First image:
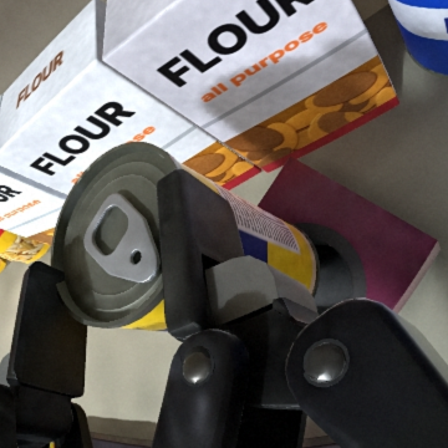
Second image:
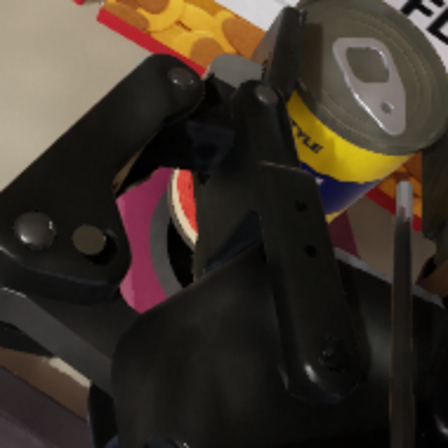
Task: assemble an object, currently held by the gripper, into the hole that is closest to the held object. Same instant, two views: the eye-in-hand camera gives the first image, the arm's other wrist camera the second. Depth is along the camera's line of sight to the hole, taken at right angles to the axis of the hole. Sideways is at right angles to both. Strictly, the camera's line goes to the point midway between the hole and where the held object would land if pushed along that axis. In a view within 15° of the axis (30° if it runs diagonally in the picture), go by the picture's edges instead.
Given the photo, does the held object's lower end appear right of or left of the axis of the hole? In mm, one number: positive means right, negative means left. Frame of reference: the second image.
-12

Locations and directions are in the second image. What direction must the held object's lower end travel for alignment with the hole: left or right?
right

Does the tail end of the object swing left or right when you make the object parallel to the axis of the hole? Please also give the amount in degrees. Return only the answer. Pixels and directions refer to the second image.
left, 0.9 degrees

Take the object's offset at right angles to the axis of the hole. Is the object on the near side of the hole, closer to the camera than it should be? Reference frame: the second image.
No

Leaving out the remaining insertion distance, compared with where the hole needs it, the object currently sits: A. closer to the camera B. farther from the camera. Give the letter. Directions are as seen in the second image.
B
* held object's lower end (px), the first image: (263, 276)
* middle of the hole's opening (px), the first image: (293, 295)
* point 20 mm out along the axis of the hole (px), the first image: (273, 292)
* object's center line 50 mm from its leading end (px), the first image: (198, 259)
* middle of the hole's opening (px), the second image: (237, 248)
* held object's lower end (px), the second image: (236, 203)
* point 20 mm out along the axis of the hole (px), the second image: (260, 226)
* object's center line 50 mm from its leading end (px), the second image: (300, 138)
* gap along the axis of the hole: 7 mm
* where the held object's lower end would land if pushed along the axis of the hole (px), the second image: (228, 211)
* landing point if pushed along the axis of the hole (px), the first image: (270, 278)
